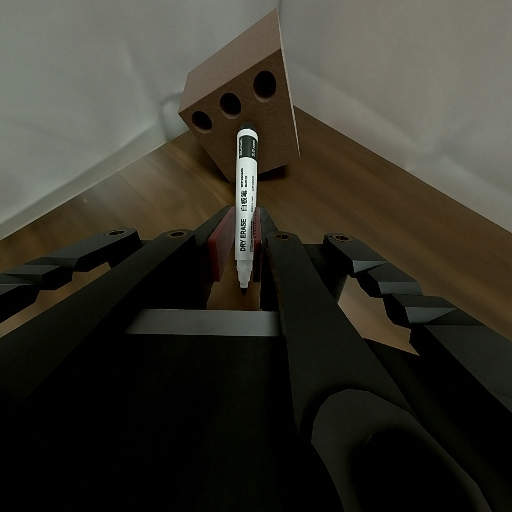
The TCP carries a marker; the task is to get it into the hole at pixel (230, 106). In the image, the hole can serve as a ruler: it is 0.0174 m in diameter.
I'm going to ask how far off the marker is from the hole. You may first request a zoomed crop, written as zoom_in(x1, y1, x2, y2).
zoom_in(160, 40, 320, 200)
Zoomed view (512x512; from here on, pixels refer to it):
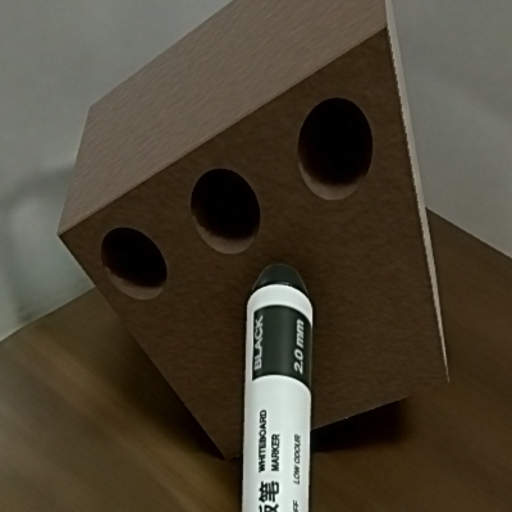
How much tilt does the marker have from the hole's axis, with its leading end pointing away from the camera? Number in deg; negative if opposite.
-18.8
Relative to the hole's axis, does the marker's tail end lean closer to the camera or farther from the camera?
Farther
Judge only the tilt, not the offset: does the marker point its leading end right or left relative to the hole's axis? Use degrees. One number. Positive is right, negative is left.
-1.9
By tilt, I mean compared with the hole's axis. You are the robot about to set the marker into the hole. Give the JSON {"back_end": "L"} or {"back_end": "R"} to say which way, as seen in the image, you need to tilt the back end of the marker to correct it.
{"back_end": "L"}
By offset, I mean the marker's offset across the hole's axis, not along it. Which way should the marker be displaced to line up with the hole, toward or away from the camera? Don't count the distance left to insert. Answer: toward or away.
toward
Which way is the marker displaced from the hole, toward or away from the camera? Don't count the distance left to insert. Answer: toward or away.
away
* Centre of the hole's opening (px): (225, 214)
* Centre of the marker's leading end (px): (280, 280)
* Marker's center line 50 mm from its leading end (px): (276, 475)
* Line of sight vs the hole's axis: 27.8°
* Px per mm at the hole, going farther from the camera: 4.8
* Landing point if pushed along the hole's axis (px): (281, 242)
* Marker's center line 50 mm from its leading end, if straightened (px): (276, 431)
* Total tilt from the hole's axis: 18.9°
